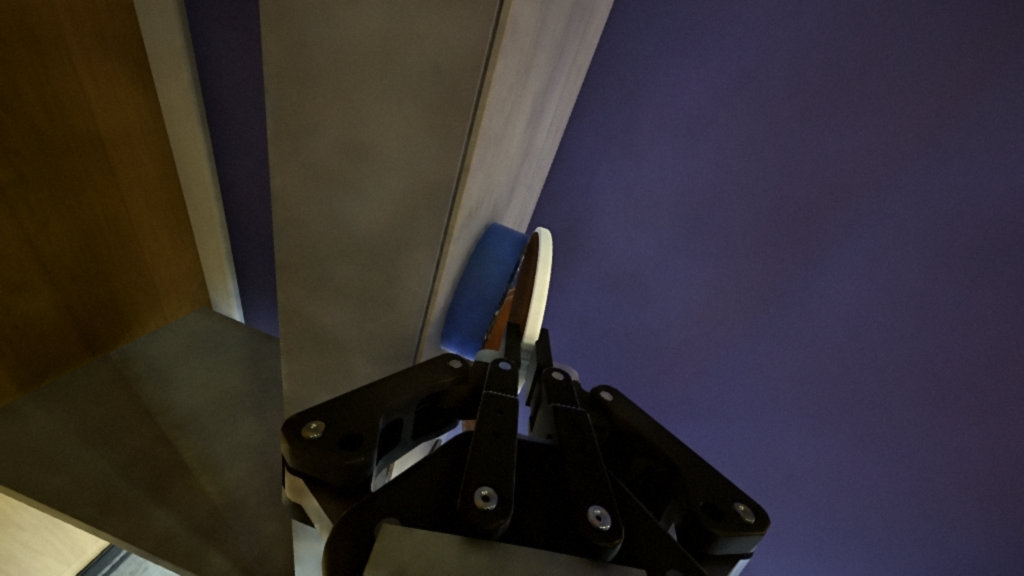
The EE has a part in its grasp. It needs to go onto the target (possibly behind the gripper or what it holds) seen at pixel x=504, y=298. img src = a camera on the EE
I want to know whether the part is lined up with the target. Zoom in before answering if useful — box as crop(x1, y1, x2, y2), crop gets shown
crop(320, 150, 650, 480)
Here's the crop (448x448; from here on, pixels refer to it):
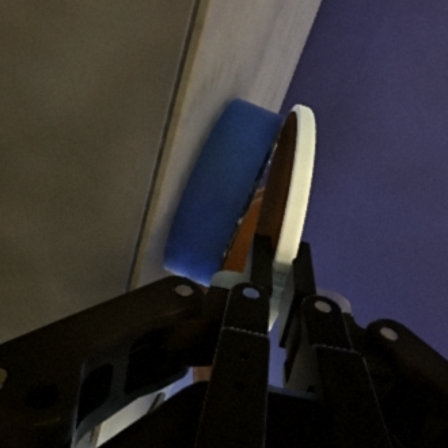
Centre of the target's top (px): (250, 201)
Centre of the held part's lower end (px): (267, 216)
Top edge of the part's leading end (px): (291, 105)
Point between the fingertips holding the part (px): (275, 261)
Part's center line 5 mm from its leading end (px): (277, 219)
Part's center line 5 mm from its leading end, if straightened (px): (277, 220)
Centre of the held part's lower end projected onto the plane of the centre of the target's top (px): (245, 207)
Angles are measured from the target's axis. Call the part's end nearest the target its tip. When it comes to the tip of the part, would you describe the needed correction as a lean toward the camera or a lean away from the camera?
Away
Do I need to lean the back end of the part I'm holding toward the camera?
Yes.
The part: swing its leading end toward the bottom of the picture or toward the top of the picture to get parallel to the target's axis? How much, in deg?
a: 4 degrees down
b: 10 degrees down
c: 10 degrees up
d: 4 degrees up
c
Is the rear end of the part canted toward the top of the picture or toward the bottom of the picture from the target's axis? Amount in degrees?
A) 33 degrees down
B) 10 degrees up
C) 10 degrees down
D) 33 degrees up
B
